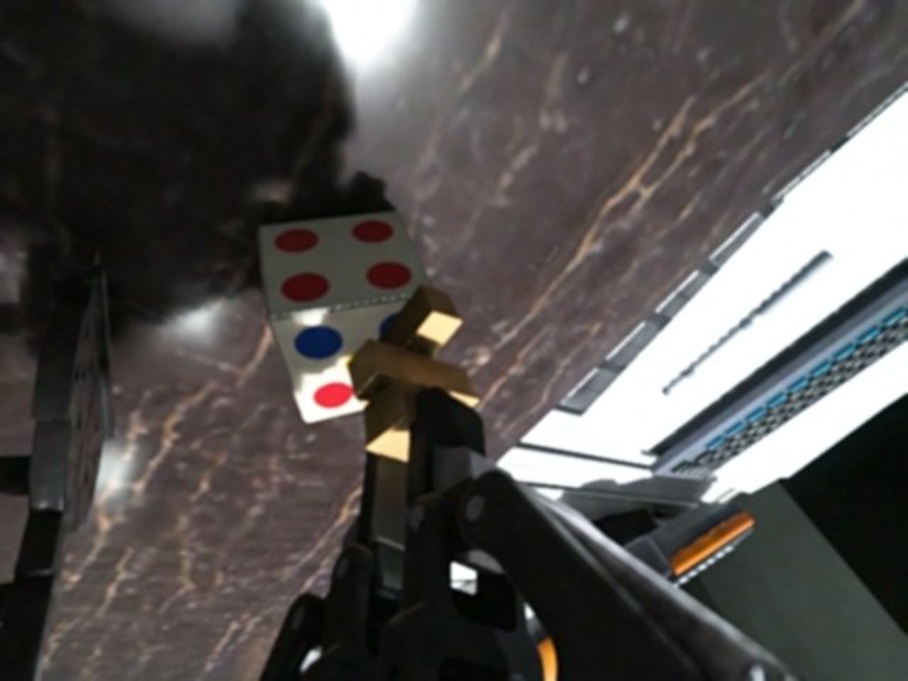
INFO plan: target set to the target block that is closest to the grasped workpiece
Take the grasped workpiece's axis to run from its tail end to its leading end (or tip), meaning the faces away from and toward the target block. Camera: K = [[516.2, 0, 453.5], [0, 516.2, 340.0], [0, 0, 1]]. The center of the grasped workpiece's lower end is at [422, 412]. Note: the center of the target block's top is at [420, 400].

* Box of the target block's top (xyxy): [353, 371, 480, 423]
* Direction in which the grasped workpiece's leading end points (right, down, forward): [-0.18, -0.71, 0.68]
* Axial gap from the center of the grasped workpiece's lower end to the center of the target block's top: 2.8 mm
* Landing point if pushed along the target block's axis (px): [419, 405]
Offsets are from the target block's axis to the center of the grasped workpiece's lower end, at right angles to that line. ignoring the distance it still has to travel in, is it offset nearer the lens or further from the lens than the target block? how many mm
further from the lens, 2.5 mm
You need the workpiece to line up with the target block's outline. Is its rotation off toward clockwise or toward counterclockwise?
It's off toward clockwise.
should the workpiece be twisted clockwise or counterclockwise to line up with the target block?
counterclockwise
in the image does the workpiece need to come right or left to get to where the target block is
right
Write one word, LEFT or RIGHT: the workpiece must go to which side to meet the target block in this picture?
RIGHT
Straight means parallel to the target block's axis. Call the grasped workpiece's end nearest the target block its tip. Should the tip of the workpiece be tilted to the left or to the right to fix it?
The tip should be tilted to the left.
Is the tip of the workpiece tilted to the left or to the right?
The tip is tilted to the right.
